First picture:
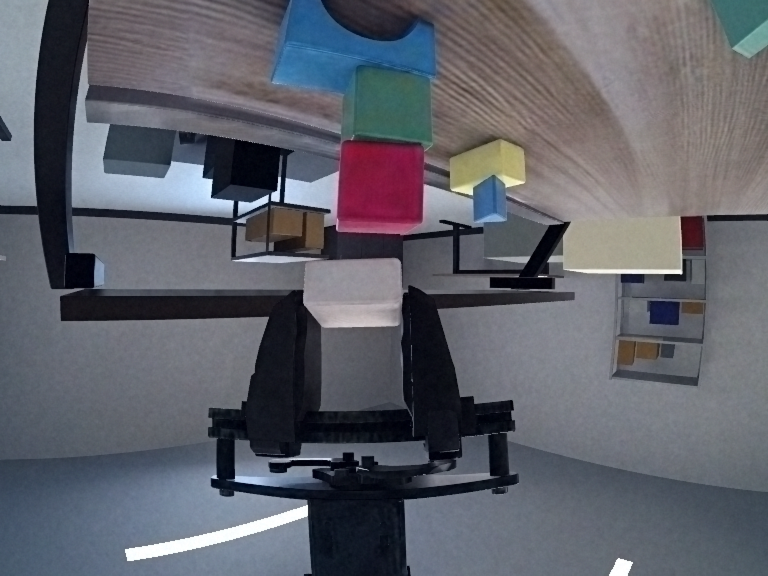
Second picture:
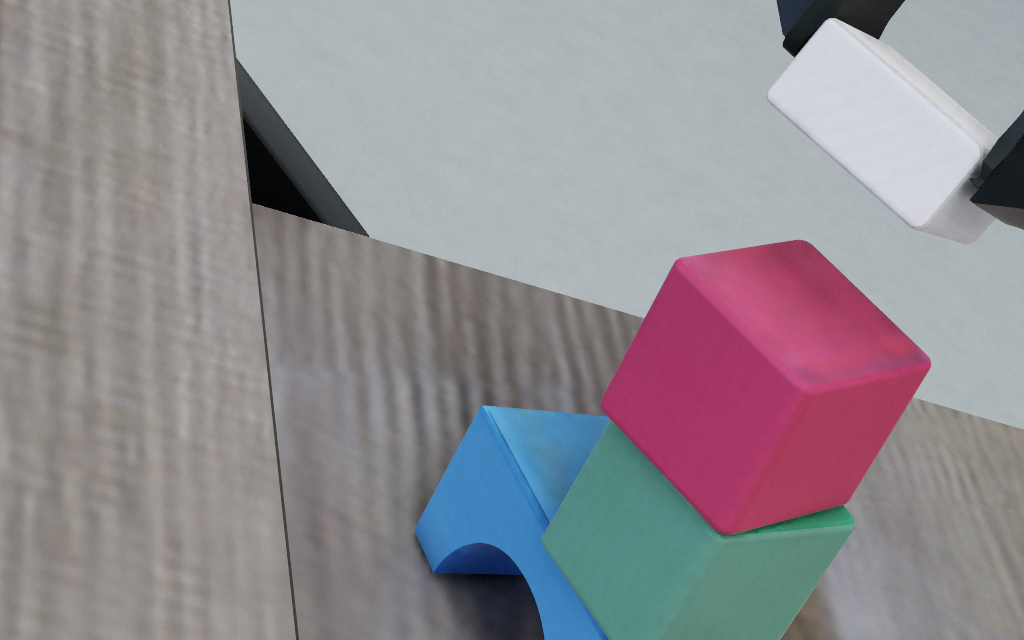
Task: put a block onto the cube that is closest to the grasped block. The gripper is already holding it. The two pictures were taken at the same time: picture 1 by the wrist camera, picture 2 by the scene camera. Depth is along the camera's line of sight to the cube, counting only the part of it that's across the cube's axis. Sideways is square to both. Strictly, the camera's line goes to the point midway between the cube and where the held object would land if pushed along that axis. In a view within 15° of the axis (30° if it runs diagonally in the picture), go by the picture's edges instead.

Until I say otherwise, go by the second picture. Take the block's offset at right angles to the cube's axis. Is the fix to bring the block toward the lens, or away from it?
Toward the lens, 10.3 mm.
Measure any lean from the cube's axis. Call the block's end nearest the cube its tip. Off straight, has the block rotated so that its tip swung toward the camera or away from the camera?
Toward the camera
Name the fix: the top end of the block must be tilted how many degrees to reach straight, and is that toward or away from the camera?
19 degrees toward the camera
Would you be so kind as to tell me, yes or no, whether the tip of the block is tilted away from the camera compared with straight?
No
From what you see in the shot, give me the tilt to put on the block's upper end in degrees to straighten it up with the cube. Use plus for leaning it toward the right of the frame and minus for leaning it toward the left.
-9°
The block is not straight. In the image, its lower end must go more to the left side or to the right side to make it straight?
right
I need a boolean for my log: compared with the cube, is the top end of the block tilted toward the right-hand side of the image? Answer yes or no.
yes
